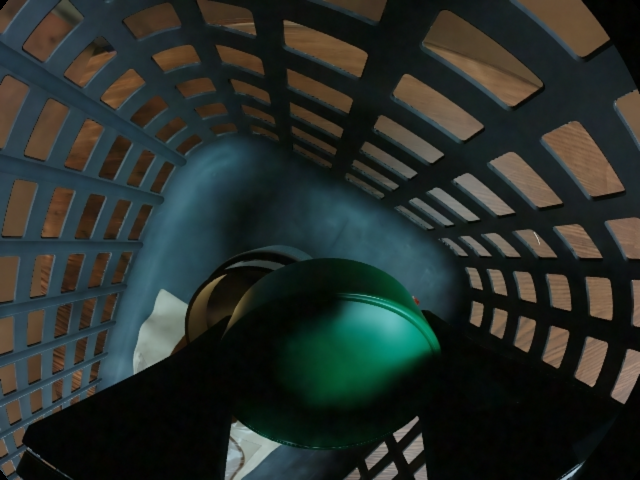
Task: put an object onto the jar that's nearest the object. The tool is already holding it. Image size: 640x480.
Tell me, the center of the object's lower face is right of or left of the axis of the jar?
right
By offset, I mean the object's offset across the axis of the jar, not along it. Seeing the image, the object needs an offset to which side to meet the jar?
The left
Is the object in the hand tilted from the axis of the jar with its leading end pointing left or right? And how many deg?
left, 3°
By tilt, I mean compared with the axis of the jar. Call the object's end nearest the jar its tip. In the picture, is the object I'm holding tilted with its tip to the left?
Yes
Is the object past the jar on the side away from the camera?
No
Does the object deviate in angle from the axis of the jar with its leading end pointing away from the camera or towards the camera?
towards
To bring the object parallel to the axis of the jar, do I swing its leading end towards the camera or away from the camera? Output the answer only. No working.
away
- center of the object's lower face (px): (326, 350)
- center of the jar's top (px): (253, 341)
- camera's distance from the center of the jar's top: 10.8 cm
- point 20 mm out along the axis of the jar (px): (240, 365)
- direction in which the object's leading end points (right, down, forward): [-0.01, -0.27, 0.96]
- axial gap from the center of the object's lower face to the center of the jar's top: 1.04 cm
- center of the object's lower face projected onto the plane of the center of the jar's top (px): (325, 338)
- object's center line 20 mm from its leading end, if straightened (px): (329, 380)
